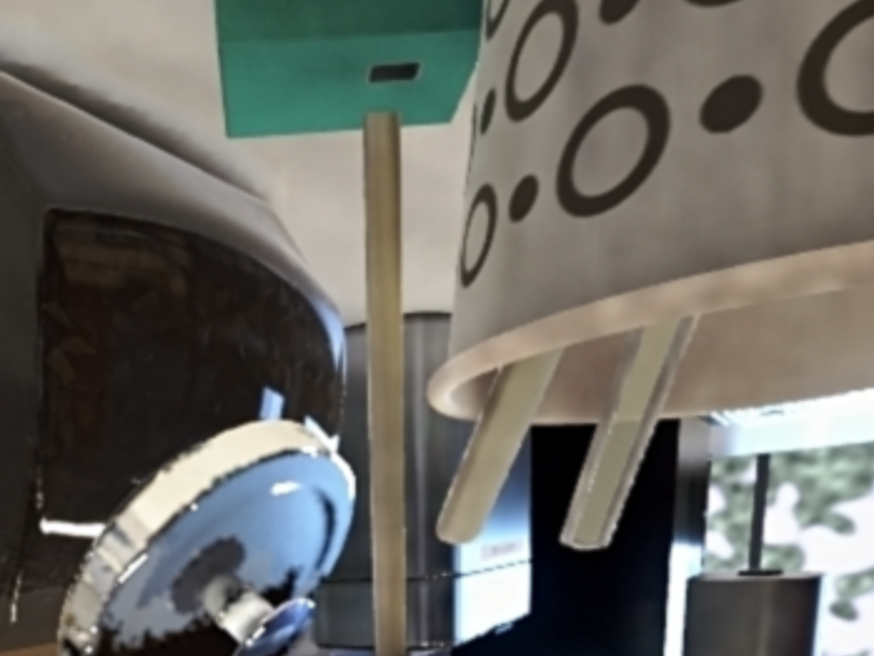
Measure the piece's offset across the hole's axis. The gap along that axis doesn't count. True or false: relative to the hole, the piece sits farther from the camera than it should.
False
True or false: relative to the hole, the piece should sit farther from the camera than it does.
True
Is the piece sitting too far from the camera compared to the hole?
No
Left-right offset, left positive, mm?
2.7 mm
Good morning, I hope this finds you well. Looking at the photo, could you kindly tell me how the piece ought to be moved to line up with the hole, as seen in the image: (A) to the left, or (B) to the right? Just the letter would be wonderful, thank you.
B
